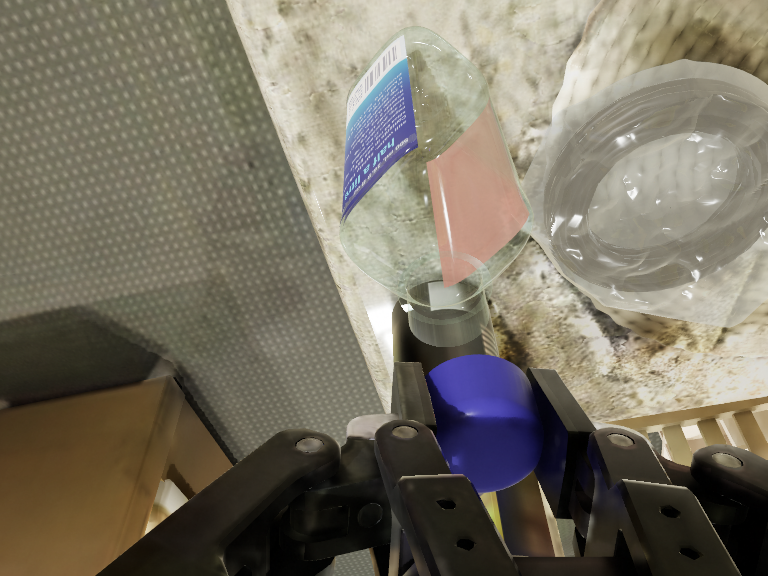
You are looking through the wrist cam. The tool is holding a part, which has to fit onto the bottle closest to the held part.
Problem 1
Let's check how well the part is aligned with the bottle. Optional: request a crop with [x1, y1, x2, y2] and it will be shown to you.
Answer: [370, 190, 710, 530]
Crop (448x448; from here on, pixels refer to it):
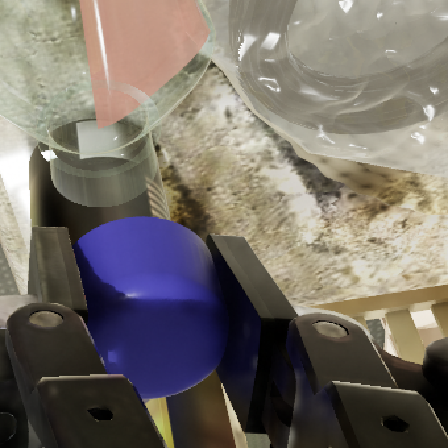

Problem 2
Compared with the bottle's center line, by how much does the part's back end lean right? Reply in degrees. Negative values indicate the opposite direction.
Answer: 1.1

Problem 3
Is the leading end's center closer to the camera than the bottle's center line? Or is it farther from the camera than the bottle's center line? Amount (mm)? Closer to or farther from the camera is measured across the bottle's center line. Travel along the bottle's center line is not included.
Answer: Closer, 6 mm

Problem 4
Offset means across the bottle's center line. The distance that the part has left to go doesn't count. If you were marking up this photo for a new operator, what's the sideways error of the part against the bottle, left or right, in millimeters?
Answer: Right, 3 mm

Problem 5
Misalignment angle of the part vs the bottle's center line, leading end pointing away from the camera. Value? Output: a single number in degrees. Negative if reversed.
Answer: 9.1

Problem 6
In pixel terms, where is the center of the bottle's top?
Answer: [104, 170]

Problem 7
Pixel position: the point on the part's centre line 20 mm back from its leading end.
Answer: [150, 352]

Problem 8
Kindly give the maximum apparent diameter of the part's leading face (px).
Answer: 156 px

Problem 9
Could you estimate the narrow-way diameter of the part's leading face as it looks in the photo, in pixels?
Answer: 116 px

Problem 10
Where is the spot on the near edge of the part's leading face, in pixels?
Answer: [126, 216]

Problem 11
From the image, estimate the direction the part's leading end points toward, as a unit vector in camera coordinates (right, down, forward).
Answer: [-0.01, -0.53, 0.85]

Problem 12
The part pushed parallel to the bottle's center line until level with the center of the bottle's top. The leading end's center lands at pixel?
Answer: [115, 150]

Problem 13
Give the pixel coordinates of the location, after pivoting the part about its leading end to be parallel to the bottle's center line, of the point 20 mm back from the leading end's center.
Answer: [149, 363]

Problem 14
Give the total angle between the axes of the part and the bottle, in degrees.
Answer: 9.1 deg
